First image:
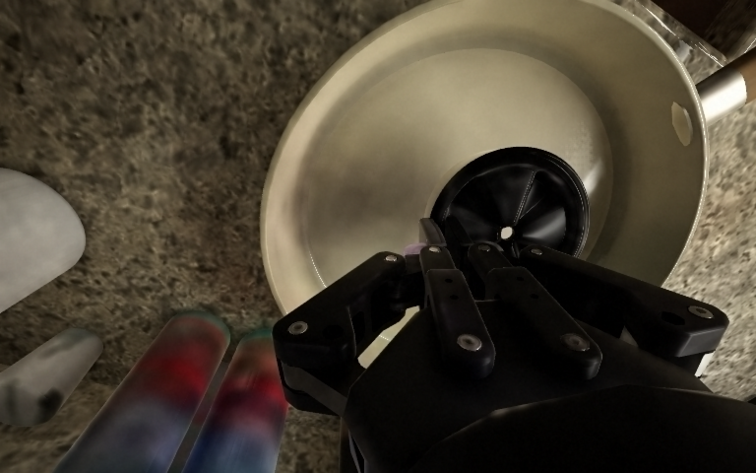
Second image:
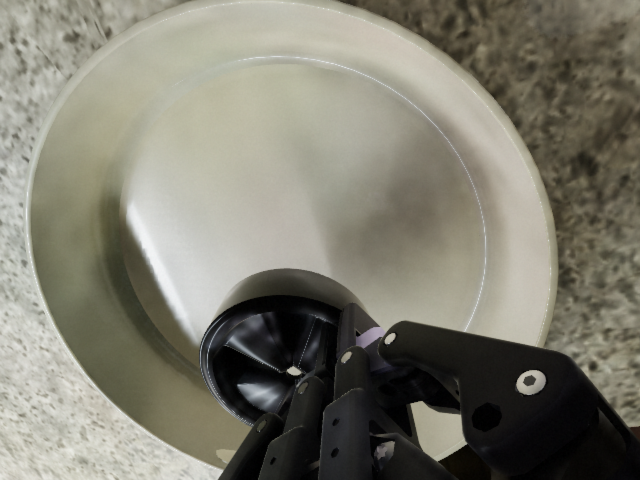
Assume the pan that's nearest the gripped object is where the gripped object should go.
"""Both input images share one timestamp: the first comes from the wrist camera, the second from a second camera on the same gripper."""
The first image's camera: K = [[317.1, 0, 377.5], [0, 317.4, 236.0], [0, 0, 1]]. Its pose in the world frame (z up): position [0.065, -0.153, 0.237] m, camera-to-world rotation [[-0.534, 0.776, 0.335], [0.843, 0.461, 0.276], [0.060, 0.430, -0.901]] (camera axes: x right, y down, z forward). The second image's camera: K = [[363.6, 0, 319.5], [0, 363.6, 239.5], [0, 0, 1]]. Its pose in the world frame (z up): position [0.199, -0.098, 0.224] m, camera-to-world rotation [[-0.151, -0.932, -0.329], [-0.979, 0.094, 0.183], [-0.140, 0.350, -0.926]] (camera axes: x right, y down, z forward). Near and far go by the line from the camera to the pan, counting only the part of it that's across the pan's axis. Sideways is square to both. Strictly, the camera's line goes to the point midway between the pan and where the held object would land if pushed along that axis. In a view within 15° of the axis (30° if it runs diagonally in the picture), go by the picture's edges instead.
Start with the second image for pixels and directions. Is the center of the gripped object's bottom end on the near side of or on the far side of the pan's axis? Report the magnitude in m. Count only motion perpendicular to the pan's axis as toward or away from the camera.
Far side, 0.0113 m

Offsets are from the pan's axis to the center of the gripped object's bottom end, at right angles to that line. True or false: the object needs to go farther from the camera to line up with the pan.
False

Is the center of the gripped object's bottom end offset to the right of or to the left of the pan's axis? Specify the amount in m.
Right, 0.0211 m

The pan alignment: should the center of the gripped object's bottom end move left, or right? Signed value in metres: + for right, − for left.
-0.0211

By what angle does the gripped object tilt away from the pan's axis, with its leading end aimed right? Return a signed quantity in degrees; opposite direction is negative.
-5

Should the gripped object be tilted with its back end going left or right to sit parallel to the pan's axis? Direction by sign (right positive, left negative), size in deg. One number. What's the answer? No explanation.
-5

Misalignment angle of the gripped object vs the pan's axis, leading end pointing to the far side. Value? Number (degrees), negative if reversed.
0

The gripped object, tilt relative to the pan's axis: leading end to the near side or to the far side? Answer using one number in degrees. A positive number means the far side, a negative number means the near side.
0

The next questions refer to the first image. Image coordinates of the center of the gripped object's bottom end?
[491, 222]

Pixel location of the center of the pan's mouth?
[483, 253]

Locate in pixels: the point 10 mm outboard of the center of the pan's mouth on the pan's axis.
[489, 261]

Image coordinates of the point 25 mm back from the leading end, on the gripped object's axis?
[508, 236]

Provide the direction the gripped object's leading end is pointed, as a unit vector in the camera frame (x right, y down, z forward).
[-0.03, -0.36, 0.93]

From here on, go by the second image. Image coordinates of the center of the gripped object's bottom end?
[295, 337]

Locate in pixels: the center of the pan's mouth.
[268, 302]

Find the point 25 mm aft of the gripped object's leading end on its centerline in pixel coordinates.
[288, 369]

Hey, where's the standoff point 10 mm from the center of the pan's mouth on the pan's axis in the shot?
[262, 312]

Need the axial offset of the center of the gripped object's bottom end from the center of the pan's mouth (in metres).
0.0035 m

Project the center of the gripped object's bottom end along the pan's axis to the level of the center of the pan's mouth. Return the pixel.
[296, 333]

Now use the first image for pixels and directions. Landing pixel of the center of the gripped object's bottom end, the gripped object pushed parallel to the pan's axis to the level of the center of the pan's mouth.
[489, 220]
